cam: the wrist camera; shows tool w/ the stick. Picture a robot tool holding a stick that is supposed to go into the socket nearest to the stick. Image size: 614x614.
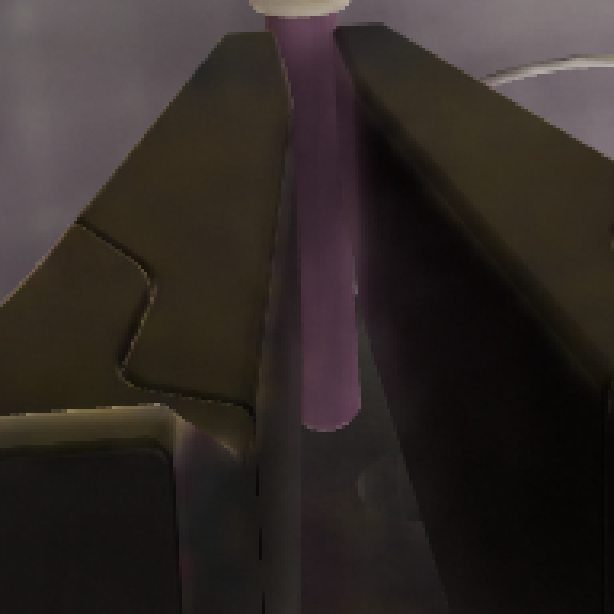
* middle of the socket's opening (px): [413, 486]
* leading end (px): [325, 415]
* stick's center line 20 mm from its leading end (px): [309, 152]
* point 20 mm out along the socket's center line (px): [397, 214]
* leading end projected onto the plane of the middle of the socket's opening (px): [328, 470]

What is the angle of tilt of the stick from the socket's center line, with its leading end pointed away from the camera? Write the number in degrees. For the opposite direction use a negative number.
1

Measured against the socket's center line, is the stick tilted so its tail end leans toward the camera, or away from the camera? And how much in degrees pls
1° toward

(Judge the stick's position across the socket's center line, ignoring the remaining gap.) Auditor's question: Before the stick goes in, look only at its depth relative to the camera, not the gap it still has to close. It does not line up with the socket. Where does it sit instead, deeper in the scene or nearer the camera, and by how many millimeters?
Deeper in the scene, 2.1 mm

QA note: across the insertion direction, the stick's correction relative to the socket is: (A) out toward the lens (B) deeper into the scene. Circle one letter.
A
